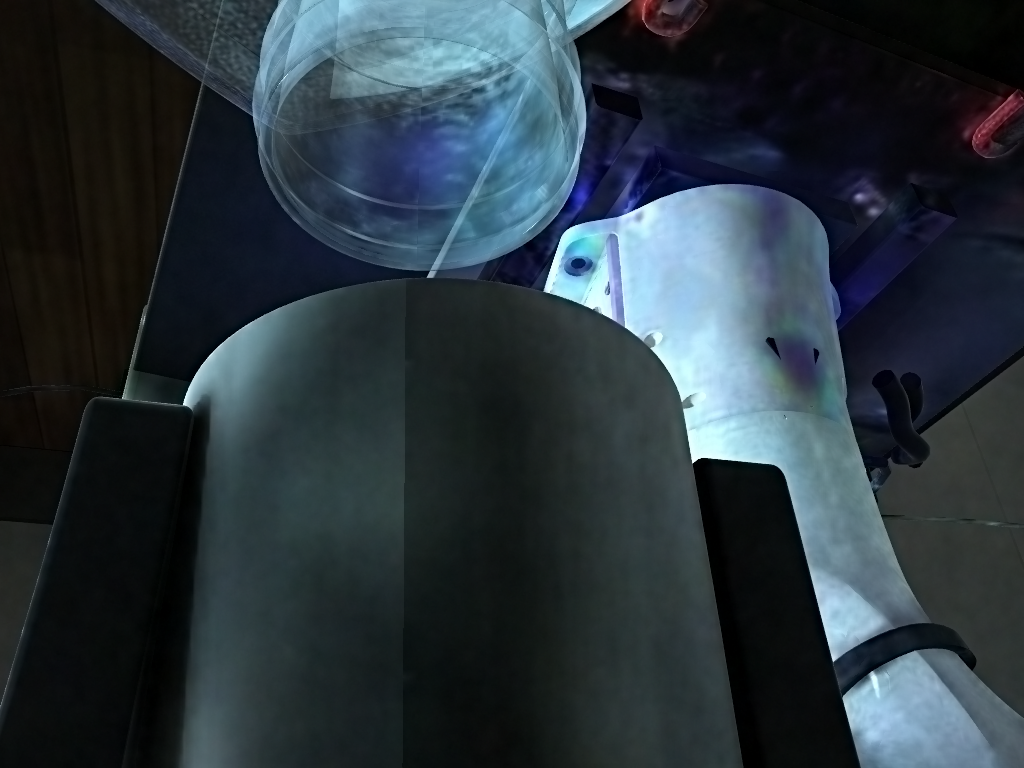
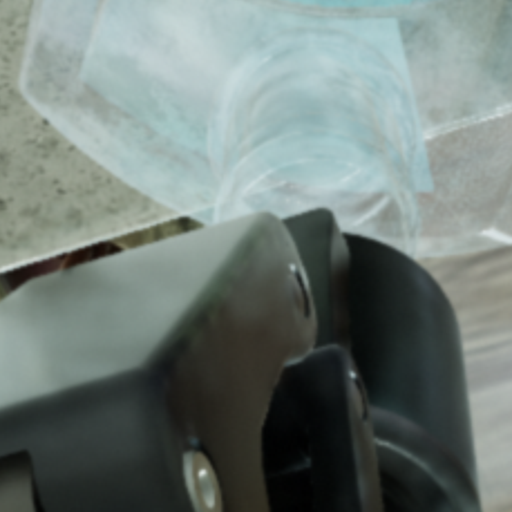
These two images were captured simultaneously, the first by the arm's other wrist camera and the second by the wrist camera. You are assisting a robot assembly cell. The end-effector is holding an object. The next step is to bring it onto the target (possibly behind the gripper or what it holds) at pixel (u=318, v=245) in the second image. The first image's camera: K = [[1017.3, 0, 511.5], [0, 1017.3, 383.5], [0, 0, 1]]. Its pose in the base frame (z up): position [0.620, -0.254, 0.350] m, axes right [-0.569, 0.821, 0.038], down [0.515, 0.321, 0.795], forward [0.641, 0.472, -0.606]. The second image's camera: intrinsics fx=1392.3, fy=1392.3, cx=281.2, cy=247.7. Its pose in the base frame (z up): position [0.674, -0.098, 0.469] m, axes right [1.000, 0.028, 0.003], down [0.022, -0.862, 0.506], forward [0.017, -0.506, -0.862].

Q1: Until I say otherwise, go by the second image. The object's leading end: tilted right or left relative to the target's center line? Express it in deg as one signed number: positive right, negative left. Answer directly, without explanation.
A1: 1.2

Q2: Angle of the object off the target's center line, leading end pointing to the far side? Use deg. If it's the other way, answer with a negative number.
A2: 0.4

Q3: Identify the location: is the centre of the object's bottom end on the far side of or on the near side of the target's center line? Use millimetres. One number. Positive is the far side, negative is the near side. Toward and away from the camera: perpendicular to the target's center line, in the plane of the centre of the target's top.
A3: -2

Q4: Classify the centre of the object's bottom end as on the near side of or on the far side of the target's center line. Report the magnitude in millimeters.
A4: 2 mm to the near side
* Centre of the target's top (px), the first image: [420, 165]
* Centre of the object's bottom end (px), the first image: [437, 441]
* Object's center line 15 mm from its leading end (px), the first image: [439, 598]
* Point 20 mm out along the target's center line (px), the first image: [417, 303]
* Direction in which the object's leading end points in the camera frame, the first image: [-0.05, -0.79, 0.62]
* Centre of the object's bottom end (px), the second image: [321, 354]
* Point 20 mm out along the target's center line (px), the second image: [321, 308]
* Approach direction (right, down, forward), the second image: [0.00, -0.51, 0.86]
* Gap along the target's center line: 36 mm
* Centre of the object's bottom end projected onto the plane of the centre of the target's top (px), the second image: [315, 234]
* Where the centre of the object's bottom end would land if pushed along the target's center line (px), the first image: [439, 170]

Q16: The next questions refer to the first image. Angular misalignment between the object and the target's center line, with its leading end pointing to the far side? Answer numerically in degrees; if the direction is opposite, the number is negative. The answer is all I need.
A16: 0.9
